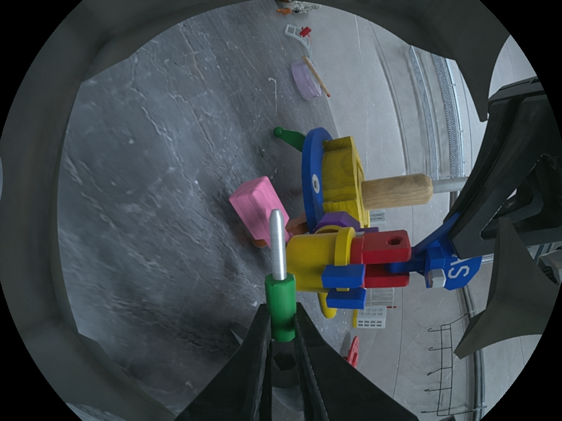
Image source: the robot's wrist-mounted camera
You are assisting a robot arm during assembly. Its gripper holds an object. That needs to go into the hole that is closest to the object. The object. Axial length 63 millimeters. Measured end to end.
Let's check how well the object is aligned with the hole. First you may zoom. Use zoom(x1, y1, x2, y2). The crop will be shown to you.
zoom(170, 230, 350, 410)
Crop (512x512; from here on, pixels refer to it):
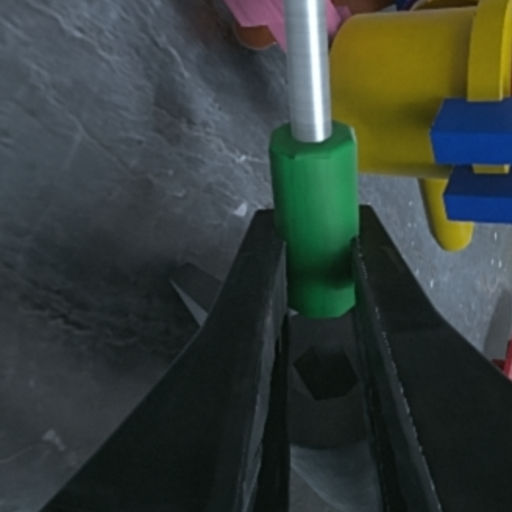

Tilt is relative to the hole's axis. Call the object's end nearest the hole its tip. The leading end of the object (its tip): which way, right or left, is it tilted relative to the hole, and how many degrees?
Left, 14°

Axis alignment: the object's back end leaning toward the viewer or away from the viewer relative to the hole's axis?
away

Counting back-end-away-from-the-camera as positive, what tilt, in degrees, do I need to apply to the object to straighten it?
-4 degrees

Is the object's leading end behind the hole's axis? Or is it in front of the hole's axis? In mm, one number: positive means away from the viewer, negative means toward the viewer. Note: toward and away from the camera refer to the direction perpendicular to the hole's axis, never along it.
-3

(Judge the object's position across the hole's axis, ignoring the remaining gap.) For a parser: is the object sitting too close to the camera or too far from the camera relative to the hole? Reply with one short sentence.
It is too close to the camera.

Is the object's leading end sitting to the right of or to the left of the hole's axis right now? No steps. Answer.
right

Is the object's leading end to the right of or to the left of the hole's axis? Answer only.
right
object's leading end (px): [321, 296]
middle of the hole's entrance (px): [327, 369]
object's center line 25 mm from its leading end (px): [314, 182]
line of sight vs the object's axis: 47 degrees
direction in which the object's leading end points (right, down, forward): [0.05, 0.99, 0.13]
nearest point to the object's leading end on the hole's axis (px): [288, 295]
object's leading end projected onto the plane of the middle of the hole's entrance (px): [356, 371]
